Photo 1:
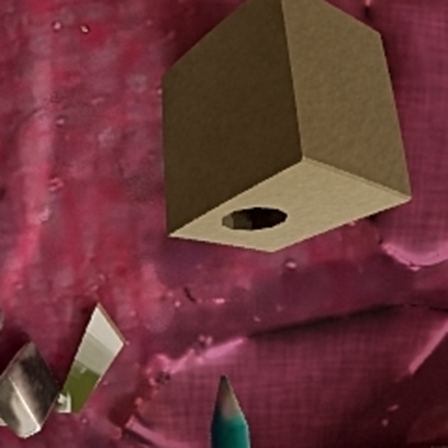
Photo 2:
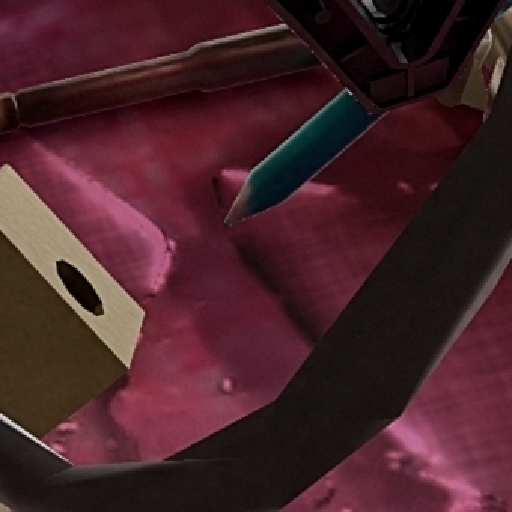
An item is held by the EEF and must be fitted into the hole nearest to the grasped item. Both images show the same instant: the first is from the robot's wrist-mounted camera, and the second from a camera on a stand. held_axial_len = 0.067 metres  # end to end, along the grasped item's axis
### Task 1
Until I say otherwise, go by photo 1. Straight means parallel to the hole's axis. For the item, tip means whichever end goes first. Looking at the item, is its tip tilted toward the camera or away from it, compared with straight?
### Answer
away

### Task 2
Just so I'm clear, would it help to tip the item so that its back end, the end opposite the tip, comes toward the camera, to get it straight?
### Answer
No

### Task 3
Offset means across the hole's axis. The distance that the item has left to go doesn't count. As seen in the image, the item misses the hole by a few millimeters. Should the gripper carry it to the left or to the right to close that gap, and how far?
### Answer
To the right, 8 mm

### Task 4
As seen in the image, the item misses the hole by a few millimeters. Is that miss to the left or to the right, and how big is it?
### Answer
To the left, 8 mm

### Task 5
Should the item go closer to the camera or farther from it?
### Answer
Closer
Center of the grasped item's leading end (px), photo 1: (223, 375)
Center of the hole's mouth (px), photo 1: (254, 219)
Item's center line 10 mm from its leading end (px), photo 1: (227, 431)
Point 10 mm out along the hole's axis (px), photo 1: (258, 271)
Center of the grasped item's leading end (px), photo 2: (226, 224)
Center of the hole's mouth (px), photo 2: (79, 287)
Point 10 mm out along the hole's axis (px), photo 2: (122, 253)
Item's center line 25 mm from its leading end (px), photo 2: (340, 126)
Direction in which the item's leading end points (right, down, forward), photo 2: [-0.63, 0.65, 0.42]
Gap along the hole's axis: 28 mm
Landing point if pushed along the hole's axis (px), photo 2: (100, 323)
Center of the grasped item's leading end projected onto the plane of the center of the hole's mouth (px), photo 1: (213, 225)
